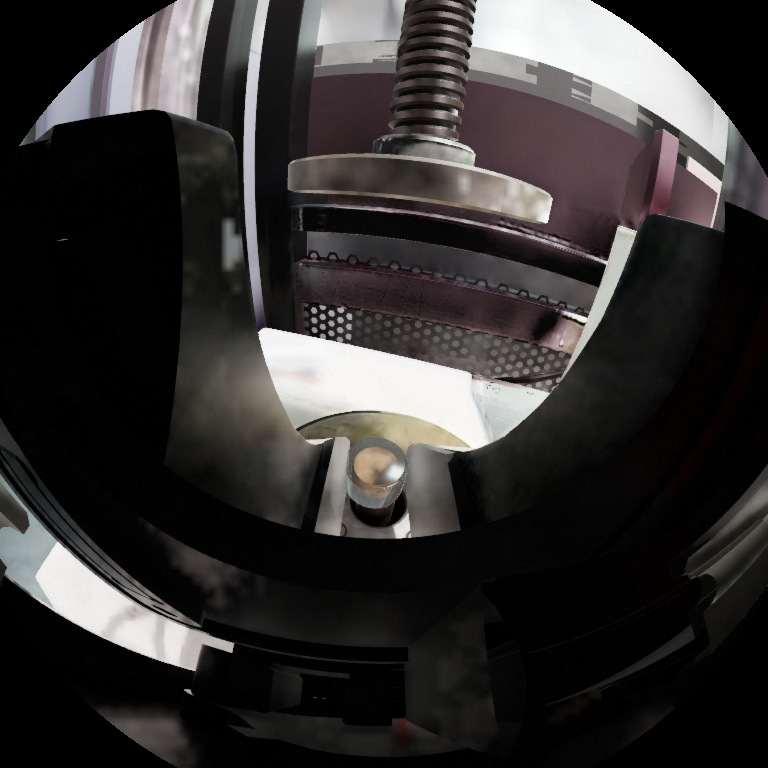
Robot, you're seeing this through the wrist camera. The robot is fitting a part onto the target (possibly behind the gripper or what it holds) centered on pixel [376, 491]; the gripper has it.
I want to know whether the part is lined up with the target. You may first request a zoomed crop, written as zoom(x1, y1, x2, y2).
zoom(320, 430, 420, 530)
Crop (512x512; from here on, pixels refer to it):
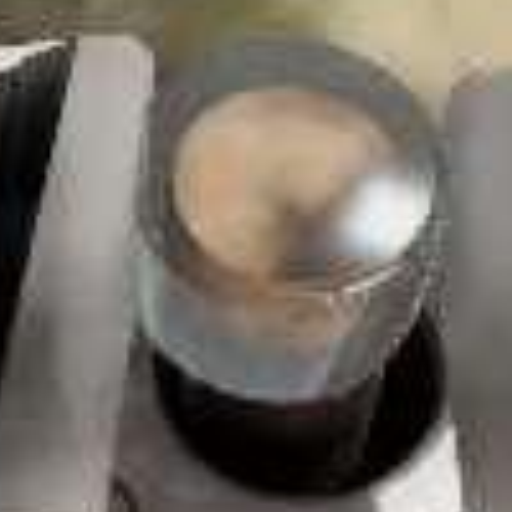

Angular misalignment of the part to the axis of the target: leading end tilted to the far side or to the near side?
Far side

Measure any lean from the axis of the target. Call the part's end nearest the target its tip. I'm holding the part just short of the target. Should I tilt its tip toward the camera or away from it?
Toward the camera.

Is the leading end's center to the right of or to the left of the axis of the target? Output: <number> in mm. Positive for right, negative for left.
-1.7

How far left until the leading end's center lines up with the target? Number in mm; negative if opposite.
-1.7

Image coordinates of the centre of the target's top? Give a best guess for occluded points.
[290, 314]

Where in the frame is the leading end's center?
[275, 268]

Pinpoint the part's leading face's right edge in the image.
[422, 285]

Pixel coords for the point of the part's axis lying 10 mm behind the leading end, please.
[283, 209]

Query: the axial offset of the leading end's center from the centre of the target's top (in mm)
10.4

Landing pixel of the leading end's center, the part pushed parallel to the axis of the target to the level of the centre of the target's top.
[268, 331]

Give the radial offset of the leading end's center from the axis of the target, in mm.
2.7
